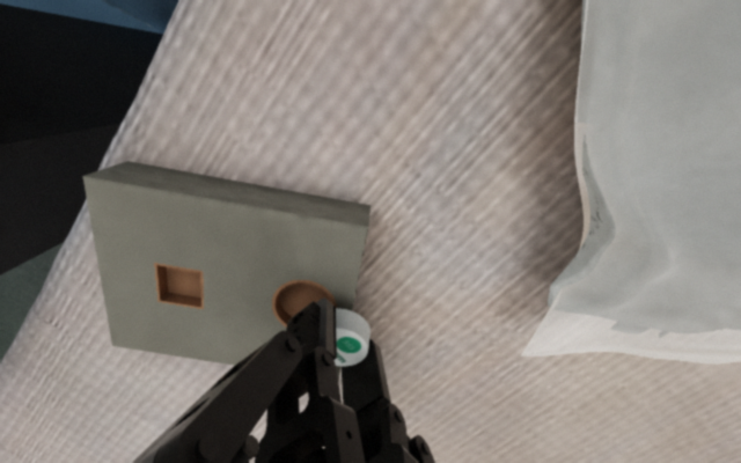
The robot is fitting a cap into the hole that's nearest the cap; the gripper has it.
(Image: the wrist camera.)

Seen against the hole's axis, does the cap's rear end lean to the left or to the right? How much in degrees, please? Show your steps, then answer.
Leading end at (341, 328)
10 mm back along its center line: (338, 344)
If it were straight, that would be at (339, 341)
The difference has a component of 0.3 px to the left
At about 1.99 px/mm, that's 0.3 / 1.99 = 0.2 mm
Its rear end leans asin(0.2 / 10) = 1° that way, so its leading end points to the right
Answer: 1 degree left

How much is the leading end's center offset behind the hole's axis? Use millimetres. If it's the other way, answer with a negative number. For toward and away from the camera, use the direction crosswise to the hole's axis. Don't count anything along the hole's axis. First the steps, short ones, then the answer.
Leading end at (341, 328), hole at (304, 307)
Gap along the axis ≈ 6.9 mm
Pushed straight in, it lands at (342, 319)
Its miss has a component of 3.3 px away from the viewer
Scale that way ≈ 1.49 px/mm
Offset = 3.3 / 1.49 = 2.2 mm
Answer: 2.2

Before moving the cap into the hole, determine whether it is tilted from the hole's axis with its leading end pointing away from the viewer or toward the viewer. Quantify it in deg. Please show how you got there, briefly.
Leading end at (341, 328)
10 mm back along its center line: (338, 344)
If it were straight, that would be at (339, 341)
The difference has a component of 2.9 px away from the viewer
At about 1.55 px/mm, that's 2.9 / 1.55 = 1.9 mm
Its rear end leans asin(1.9 / 10) = 11° that way, so its leading end points toward the viewer
Answer: 11 degrees toward
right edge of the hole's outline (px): (333, 314)
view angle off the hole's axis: 39 degrees
